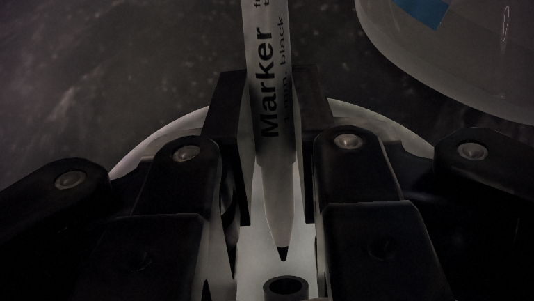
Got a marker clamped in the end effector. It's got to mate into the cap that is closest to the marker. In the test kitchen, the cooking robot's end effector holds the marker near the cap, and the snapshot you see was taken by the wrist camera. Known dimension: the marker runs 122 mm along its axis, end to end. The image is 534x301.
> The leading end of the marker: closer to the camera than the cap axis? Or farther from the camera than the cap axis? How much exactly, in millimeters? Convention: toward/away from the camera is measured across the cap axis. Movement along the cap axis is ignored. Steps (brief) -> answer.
Leading end at [283, 261], cap at [285, 286]
Gap along the axis ≈ 3.0 mm
Pushed straight in, it lands at [284, 270]
Its miss has a component of 15.7 px farther from the camera
Scale that way ≈ 1.63 px/mm
Offset = 15.7 / 1.63 = 9.6 mm
Answer: Farther, 9.6 mm
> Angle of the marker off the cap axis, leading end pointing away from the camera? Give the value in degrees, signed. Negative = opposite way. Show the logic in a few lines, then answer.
If it were straight, the marker would be seen about 65° from end-on
It's seen about 49° from end-on
Its rear end leans 65 - 49 = 16° closer to the camera, so its leading end points farther from the camera
Answer: +16
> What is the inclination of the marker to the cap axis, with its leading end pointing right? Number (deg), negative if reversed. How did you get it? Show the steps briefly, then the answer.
Leading end at [283, 261]
50 mm back along its center line: [272, 106]
If it were straight, that would be at [273, 94]
The difference has a component of 1.9 px left
At about 3.78 px/mm, that's 1.9 / 3.78 = 0.5 mm
Its rear end leans asin(0.5 / 50) = 1° that way, so its leading end points right
Answer: +1
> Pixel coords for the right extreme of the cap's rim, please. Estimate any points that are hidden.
[302, 285]
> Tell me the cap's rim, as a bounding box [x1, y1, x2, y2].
[269, 278, 302, 294]
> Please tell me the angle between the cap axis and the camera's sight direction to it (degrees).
62°
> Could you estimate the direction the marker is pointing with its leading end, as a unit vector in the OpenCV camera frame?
[0.07, 0.88, 0.46]
